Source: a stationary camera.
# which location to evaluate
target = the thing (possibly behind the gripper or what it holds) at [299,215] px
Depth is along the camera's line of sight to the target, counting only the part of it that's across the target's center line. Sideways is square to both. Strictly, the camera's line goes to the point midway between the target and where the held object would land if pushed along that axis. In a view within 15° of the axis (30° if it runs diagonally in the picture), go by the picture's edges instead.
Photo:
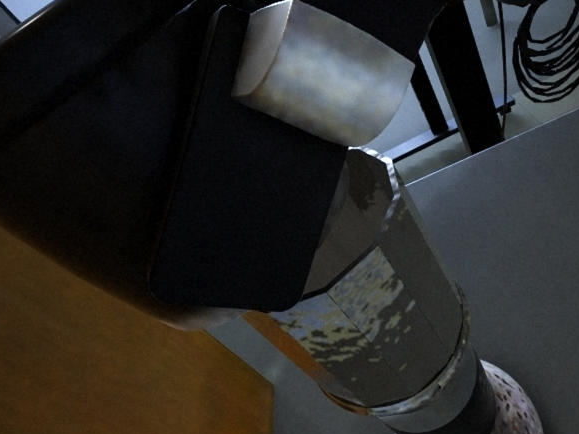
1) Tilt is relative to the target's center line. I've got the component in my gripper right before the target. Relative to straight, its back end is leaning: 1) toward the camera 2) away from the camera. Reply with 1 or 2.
2
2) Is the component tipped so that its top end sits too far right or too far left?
left
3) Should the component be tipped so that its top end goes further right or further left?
right
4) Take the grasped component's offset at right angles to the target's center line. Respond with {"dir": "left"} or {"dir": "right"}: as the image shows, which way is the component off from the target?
{"dir": "left"}
